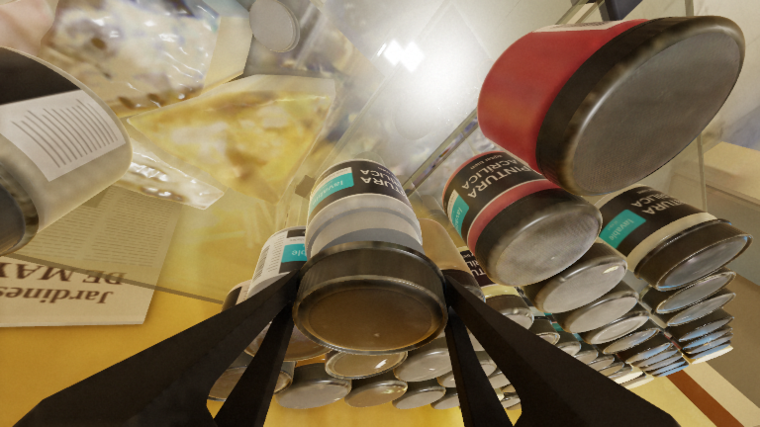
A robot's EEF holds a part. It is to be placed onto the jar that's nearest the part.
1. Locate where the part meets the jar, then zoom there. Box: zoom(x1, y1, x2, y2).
zoom(240, 120, 500, 380)
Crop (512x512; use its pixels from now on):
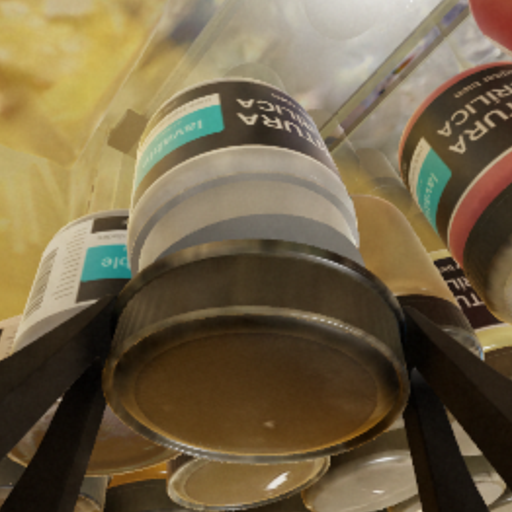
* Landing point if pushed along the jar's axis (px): (252, 303)
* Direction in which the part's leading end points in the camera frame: [0.01, -0.61, 0.79]

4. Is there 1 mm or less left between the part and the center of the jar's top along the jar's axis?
No
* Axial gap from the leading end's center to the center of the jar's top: 12 mm
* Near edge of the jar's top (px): (241, 215)
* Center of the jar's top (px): (255, 300)

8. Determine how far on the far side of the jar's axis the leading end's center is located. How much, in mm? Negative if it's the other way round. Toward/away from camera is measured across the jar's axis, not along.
1
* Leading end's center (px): (258, 341)
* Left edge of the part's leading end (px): (117, 346)
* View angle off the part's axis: 57.0 deg

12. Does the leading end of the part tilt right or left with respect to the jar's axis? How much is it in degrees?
Right, 10.3 deg

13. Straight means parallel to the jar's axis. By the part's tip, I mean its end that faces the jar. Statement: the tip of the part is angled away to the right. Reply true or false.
true
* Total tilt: 10.3 deg
